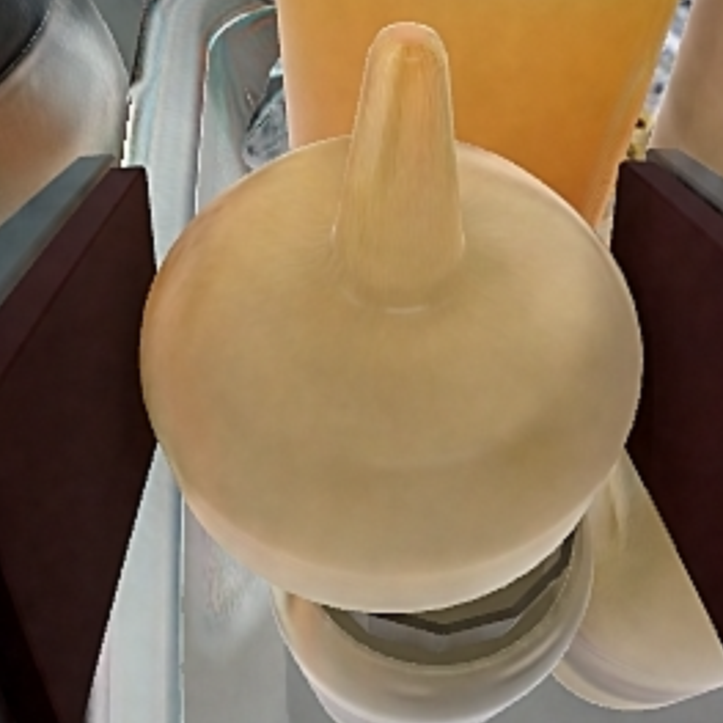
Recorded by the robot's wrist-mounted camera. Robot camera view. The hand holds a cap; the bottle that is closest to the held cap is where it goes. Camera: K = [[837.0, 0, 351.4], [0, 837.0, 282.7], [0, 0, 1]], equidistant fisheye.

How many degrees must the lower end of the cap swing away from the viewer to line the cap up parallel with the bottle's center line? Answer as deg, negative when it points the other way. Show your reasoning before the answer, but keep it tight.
If it were straight, the cap would be seen about 27° from end-on
It's seen about 29° from end-on
Its back end leans 29 - 27 = 2° away from the viewer, so its lower end points toward the viewer
Final answer: 2
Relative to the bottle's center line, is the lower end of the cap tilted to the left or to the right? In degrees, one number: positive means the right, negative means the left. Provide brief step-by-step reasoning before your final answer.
Lower end at [388, 398]
30 mm back along its center line: [401, 172]
If it were straight, that would be at [391, 186]
The difference has a component of 8.4 px to the right
At about 15.36 px/mm, that's 8.4 / 15.36 = 0.5 mm
Its back end leans asin(0.5 / 30) = 1° that way, so its lower end points to the left
Final answer: -1
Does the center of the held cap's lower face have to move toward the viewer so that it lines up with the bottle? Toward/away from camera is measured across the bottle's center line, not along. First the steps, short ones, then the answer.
Lower end at [388, 398], bottle at [444, 496]
Gap along the axis ≈ 32.2 mm
Pushed straight on, it lands at [386, 509]
Its miss has a component of 19.4 px toward the viewer
Scale that way ≈ 7.23 px/mm
Offset = 19.4 / 7.23 = 2.7 mm
Final answer: no
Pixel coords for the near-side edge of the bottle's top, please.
[429, 632]
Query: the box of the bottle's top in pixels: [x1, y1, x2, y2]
[304, 374, 580, 632]
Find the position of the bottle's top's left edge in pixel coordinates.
[305, 480]
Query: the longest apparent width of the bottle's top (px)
277
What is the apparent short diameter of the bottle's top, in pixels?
257
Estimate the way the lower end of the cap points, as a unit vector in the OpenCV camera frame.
[0.01, 0.60, 0.80]
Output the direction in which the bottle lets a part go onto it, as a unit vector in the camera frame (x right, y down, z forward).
[0.03, 0.57, 0.82]
